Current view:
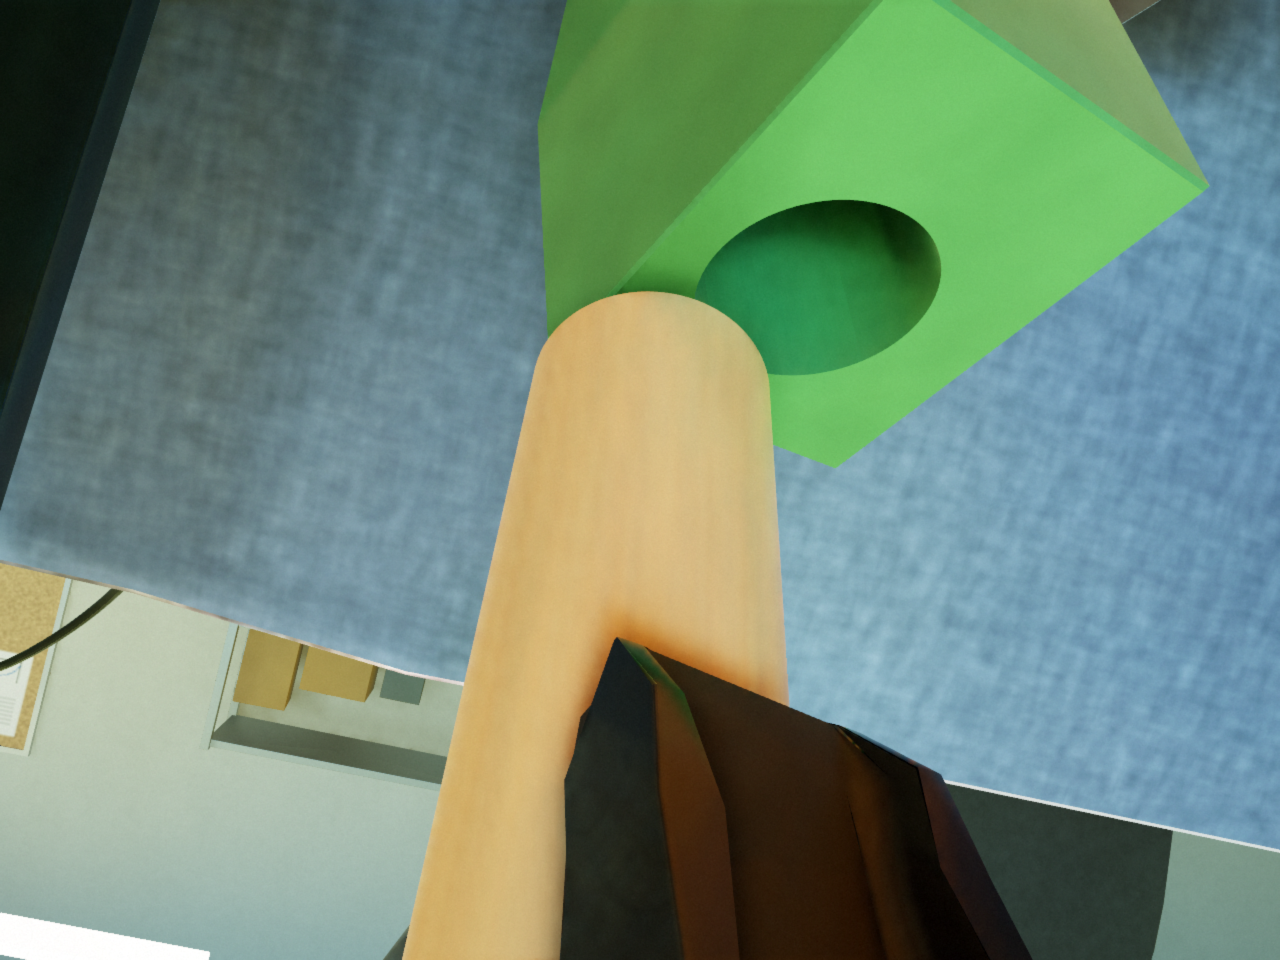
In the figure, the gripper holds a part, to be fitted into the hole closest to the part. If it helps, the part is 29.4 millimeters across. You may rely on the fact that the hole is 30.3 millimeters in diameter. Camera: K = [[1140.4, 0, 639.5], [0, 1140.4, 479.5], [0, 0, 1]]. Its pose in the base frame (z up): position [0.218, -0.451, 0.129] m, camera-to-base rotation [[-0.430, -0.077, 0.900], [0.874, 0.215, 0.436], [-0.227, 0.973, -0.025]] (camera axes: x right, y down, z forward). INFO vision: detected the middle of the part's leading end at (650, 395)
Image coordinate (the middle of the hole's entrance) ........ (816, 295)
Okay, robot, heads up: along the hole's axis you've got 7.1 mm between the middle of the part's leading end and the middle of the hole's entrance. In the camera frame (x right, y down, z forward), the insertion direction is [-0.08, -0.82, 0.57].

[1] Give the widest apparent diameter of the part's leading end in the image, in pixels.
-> 236
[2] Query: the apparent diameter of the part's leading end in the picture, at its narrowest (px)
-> 194
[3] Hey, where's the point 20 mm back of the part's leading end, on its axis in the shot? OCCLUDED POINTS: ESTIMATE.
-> (642, 498)
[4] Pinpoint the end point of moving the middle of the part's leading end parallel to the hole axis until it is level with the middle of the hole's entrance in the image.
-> (645, 351)
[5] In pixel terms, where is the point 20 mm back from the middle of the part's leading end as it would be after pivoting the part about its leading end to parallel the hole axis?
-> (665, 530)
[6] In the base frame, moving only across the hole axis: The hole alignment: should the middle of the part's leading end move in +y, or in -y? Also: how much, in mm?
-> 14 mm +y
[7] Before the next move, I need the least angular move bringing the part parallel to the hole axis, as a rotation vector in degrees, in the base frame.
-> [-11, 11, -9]
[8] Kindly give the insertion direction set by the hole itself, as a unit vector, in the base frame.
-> [0.61, 0.00, -0.79]
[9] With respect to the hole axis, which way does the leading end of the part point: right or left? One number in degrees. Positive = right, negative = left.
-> 5
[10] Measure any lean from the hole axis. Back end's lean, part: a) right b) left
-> b
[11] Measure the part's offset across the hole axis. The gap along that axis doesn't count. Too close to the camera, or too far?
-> Too far.
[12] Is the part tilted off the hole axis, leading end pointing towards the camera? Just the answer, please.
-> No
